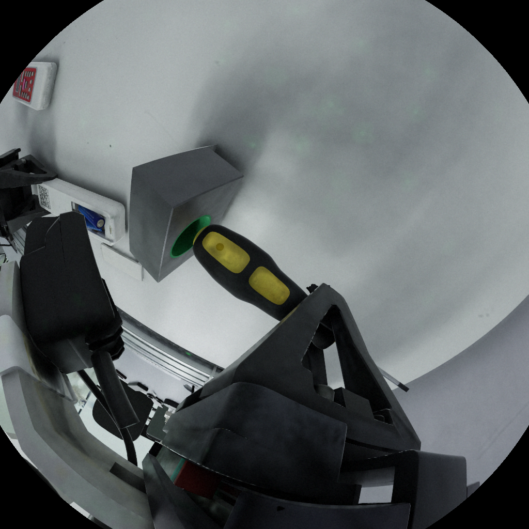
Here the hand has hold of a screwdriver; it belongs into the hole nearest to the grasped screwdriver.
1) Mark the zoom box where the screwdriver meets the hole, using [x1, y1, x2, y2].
[110, 140, 320, 350]
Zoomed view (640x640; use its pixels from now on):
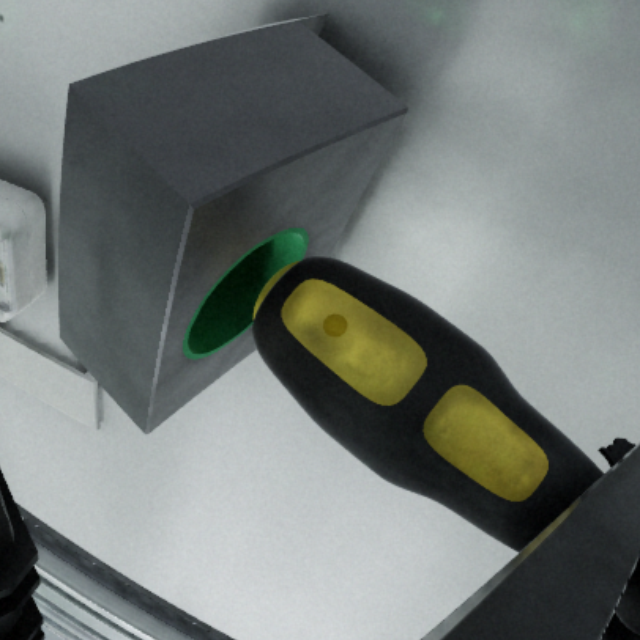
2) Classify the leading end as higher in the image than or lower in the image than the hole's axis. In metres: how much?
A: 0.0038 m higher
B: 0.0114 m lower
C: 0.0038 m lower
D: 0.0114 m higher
A
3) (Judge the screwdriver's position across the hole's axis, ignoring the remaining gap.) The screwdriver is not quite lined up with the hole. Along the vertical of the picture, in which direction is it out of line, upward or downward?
Upward
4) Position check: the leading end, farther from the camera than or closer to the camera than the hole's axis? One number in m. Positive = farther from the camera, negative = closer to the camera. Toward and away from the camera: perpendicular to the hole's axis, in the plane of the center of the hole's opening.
-0.0052
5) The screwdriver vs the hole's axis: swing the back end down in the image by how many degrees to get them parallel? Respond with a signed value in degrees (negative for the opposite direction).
+5
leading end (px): (270, 285)
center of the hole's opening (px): (247, 294)
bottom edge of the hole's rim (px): (193, 354)
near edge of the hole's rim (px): (225, 276)
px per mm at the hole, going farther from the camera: 1.8
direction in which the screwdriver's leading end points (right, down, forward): [-0.79, -0.61, 0.00]
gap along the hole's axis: 0.0036 m
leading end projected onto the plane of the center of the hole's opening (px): (255, 271)
